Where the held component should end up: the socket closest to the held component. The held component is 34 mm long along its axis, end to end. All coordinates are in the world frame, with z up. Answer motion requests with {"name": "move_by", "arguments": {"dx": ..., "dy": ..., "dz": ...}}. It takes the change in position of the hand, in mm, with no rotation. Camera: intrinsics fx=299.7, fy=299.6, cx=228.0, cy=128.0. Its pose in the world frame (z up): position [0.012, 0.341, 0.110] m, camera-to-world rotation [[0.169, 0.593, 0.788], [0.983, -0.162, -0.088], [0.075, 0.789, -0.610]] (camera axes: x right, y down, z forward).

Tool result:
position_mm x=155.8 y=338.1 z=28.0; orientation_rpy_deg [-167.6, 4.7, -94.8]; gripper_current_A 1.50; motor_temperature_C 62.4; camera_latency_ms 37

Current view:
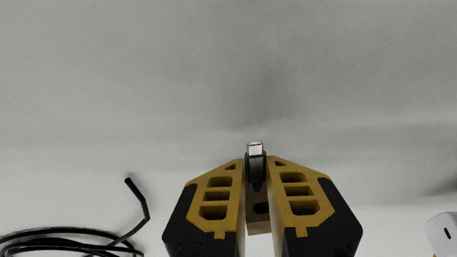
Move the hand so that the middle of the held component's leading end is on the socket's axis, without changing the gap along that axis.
{"name": "move_by", "arguments": {"dx": 0.2, "dy": 3.0, "dz": -0.4}}
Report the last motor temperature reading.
62.4 C
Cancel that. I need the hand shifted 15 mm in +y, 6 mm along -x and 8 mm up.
{"name": "move_by", "arguments": {"dx": -6.0, "dy": 15.0, "dz": 8.0}}
